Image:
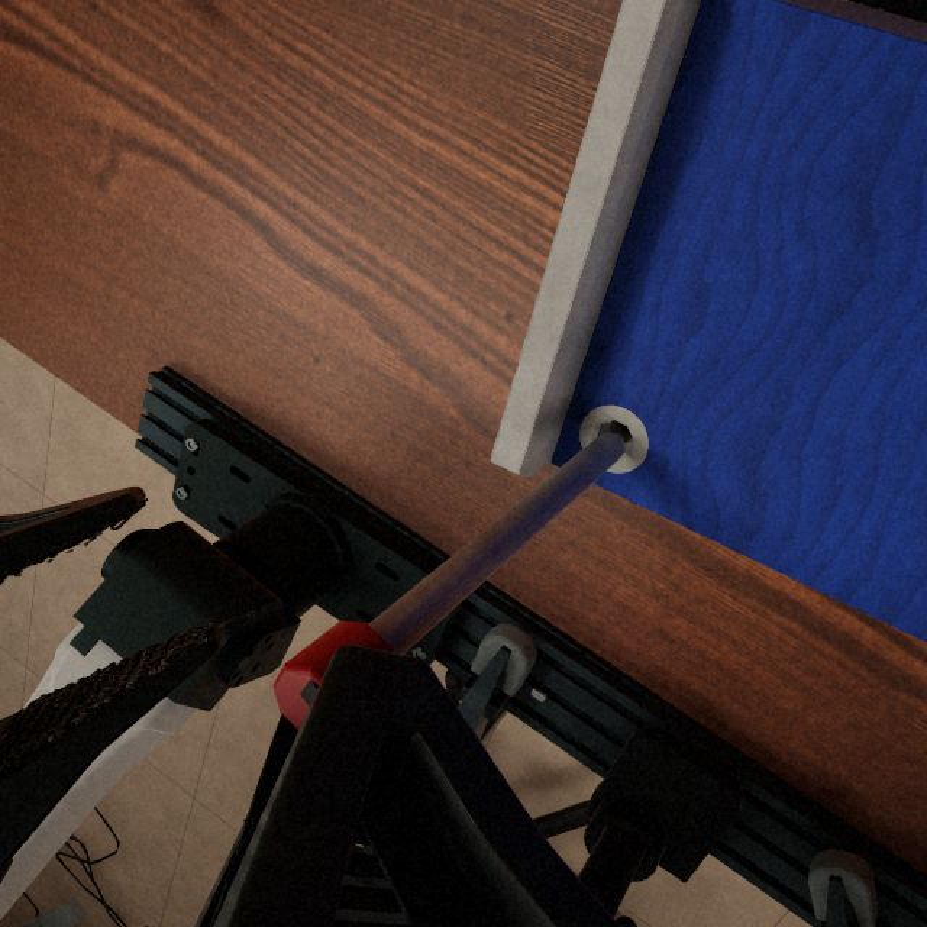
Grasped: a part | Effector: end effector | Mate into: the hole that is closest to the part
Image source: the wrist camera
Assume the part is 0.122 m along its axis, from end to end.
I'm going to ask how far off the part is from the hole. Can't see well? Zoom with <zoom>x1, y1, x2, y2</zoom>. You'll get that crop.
<zoom>550, 350, 700, 500</zoom>
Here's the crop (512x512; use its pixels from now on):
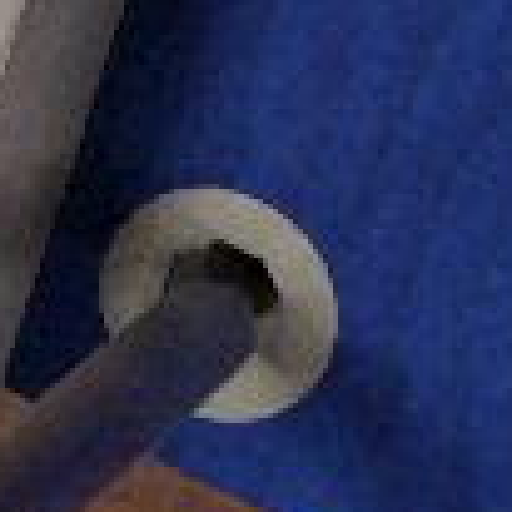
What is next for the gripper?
Shift the part 2.2 mm to the left and 1.3 mm toward the bottom of the picture. Then push it straight in.
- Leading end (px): (232, 306)
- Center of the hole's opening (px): (216, 305)
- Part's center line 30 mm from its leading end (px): (59, 455)
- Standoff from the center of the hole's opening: 2.8 mm
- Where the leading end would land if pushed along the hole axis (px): (246, 293)
